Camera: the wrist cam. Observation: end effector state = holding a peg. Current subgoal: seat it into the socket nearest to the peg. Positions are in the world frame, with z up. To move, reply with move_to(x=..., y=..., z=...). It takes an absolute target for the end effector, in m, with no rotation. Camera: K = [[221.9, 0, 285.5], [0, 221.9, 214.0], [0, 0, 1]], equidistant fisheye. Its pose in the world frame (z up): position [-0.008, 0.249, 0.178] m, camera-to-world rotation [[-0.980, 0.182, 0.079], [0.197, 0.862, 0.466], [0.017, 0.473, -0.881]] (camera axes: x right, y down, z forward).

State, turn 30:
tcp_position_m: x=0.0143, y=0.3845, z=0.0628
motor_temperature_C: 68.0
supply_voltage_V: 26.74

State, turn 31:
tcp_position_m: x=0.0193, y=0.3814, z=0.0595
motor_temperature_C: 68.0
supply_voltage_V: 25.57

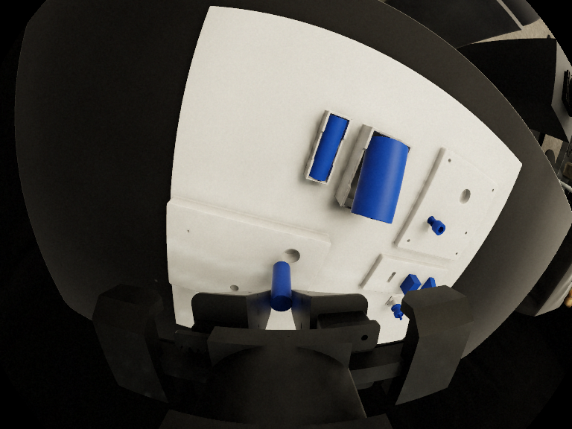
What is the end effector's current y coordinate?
0.3814 m
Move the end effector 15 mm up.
move_to(x=0.0193, y=0.3814, z=0.0745)
